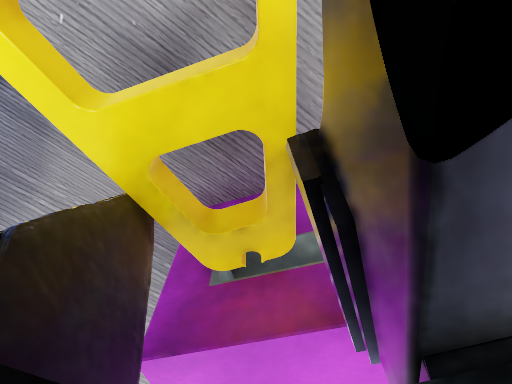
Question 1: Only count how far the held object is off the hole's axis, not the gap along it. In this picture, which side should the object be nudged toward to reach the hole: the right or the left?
It should be nudged toward the right.
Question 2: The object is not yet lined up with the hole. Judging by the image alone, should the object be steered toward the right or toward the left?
Toward the right
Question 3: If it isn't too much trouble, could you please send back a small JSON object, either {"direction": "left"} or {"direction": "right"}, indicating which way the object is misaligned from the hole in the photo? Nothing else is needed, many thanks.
{"direction": "left"}
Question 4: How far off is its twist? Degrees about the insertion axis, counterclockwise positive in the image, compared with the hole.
+3.3
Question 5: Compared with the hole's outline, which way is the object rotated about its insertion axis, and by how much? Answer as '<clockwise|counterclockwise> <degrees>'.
counterclockwise 3.3
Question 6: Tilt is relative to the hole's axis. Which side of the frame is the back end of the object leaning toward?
Left
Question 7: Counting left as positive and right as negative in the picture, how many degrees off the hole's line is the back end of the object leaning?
1.8°
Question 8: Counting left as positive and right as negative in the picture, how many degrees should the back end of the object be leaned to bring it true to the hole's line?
-1.8°
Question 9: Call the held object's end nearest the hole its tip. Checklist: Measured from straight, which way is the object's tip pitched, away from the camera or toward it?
The tip is pitched 4.4° away from the camera.
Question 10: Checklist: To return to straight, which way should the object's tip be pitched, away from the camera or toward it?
The tip should be pitched 4.4° toward the camera.
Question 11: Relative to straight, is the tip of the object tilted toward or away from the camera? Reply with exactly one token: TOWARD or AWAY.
AWAY
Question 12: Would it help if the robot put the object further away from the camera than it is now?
Yes
